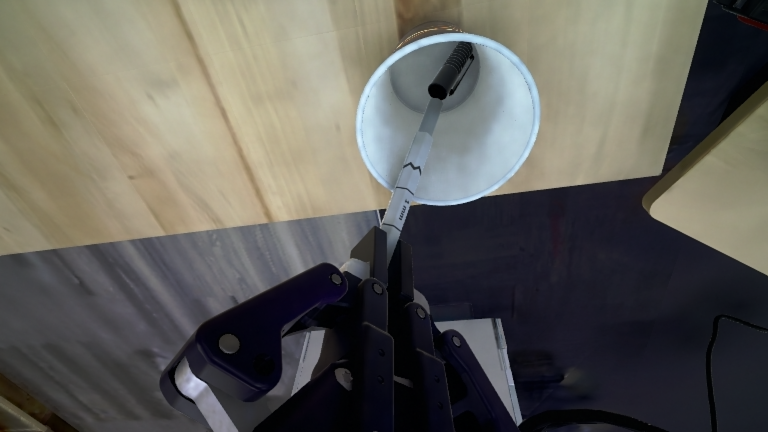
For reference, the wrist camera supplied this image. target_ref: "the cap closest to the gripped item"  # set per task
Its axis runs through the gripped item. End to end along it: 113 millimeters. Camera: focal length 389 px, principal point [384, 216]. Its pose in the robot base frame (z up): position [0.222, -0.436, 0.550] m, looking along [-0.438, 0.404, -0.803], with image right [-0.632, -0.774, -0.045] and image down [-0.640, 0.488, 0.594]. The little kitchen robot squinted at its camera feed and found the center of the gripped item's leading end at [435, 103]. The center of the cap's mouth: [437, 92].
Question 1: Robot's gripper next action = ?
Swing the gripped item's tail end 9.2° to the left, pivoting on its leading end. Shift the gripped item 2.9 mm to the left and 3.8 mm toward the viewer. Then guide it straight in.
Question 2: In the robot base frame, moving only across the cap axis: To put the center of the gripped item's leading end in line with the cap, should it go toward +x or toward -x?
+x
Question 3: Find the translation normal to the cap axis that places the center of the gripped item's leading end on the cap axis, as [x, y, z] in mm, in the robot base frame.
[4.3, -1.8, 1.1]
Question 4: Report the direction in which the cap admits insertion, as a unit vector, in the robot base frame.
[0.00, -0.53, -0.85]
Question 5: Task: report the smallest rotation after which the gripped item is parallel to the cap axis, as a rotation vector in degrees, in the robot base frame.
[-3, 8, -5]
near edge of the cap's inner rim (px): [440, 86]
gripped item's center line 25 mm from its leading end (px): [424, 135]
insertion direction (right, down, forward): [0.45, -0.76, 0.46]
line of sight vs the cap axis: 43.5°
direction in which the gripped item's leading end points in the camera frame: [0.32, -0.85, 0.42]
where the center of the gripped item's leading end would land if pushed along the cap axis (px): [438, 98]
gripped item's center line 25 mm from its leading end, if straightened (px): [418, 131]
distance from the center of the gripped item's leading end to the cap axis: 4.8 mm
